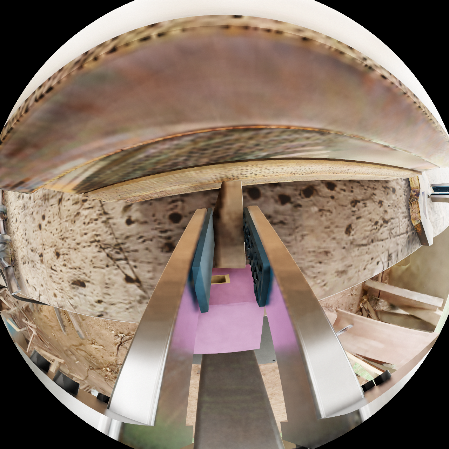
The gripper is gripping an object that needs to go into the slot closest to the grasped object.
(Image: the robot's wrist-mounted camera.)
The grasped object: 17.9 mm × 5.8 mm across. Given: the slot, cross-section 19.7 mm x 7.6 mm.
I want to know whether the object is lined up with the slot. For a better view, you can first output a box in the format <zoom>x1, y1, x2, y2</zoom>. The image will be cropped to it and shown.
<zoom>150, 160, 300, 310</zoom>
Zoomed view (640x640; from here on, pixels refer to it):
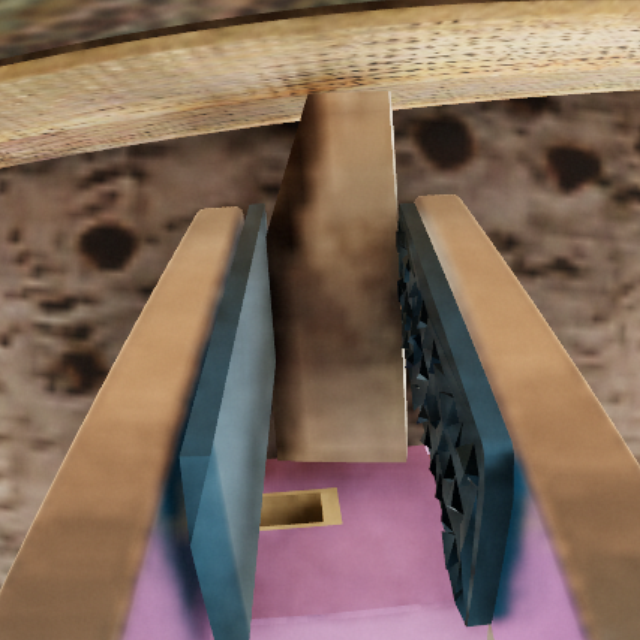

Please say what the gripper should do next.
Turn the object 11° counterclockwise, as seen from its tail end. Move the object 13.7 mm left and 5.5 mm to the near side. Then slide it straight in.

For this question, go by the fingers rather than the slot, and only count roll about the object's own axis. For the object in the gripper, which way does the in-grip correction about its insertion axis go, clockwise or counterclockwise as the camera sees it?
counterclockwise

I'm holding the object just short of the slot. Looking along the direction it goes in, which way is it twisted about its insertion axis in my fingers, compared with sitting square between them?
Clockwise
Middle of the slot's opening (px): (250, 512)
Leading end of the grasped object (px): (343, 452)
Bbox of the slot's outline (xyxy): [177, 492, 323, 531]
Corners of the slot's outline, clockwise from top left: (183, 501), (320, 492), (323, 521), (177, 531)
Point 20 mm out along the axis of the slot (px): (234, 380)
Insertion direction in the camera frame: [0.07, 0.97, 0.25]
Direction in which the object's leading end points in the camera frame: [0.06, 0.97, 0.24]
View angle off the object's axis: 62°
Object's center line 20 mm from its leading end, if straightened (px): (335, 319)
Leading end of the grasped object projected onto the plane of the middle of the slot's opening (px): (345, 483)
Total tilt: 1°
